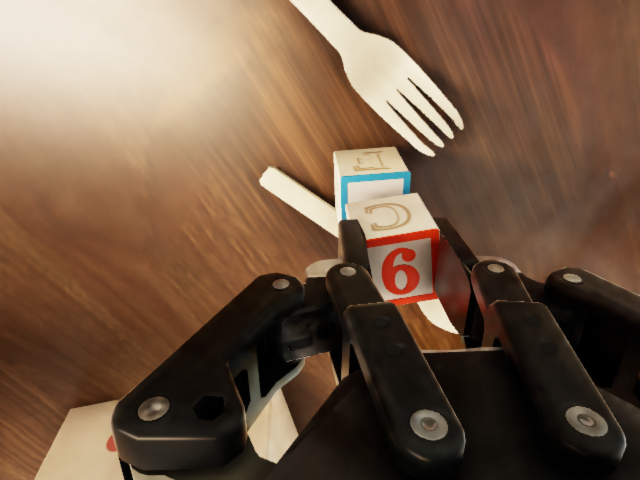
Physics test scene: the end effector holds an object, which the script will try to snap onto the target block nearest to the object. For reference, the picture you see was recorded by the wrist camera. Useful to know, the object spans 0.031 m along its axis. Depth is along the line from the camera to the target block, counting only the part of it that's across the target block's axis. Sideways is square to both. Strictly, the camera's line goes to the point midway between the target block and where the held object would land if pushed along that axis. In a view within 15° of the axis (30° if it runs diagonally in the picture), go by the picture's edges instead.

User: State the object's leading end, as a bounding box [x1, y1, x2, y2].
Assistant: [344, 191, 421, 265]

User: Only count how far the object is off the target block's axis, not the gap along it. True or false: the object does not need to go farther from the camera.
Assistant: True

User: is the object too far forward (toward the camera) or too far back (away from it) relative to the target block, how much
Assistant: too far back, 6 mm

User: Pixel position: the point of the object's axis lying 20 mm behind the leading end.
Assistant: (392,256)

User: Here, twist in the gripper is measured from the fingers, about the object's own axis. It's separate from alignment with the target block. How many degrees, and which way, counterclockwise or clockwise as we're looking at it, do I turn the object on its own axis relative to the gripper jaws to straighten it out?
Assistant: 9 degrees clockwise

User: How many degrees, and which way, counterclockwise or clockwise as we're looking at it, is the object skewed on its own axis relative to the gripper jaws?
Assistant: 9 degrees counterclockwise

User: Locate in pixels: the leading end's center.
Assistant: (384,230)

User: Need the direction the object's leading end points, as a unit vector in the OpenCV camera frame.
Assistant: [-0.03, -0.50, 0.86]

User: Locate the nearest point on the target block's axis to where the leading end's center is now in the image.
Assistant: (378,217)

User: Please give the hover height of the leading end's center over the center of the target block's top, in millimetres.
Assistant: 11

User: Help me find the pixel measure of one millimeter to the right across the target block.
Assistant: 2.4

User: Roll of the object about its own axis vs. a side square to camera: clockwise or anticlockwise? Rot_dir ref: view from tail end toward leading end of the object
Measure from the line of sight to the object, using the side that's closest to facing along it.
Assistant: clockwise

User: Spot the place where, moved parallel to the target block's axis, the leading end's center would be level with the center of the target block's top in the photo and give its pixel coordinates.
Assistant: (380,218)

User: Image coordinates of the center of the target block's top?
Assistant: (374,205)

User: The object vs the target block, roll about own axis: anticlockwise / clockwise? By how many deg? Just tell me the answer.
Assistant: 5 degrees anticlockwise

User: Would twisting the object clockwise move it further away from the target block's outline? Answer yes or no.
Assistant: No

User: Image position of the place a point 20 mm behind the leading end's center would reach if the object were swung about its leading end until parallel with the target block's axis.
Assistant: (393,256)

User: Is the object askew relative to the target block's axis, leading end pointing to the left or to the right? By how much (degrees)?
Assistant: 1 degree right
